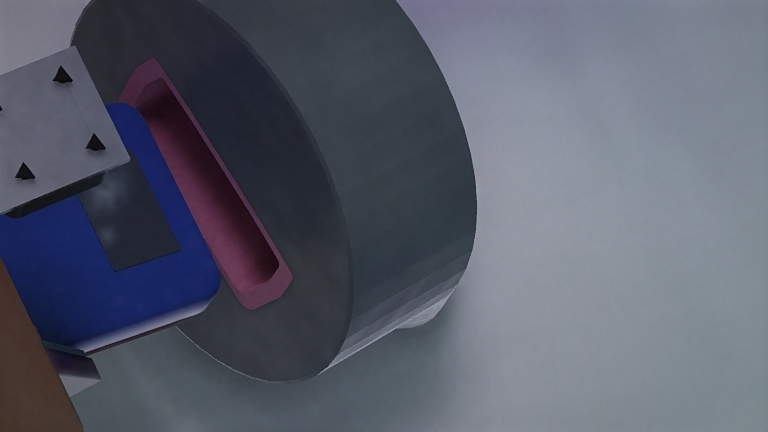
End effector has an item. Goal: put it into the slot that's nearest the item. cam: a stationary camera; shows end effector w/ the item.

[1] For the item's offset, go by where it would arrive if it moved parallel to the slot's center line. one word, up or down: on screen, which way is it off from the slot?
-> down
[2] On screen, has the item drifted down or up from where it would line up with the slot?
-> Down
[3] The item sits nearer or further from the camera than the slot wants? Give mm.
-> Further, 4.1 mm.
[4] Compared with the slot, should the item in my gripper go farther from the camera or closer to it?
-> It should go closer to the camera.
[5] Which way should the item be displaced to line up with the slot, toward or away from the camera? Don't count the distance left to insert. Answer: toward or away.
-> toward
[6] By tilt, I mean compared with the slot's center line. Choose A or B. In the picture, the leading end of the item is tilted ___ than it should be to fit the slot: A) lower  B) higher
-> A
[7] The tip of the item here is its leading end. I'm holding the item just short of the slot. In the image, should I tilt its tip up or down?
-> Up
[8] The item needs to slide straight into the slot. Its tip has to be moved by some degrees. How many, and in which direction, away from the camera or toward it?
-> 6 degrees, toward the camera.
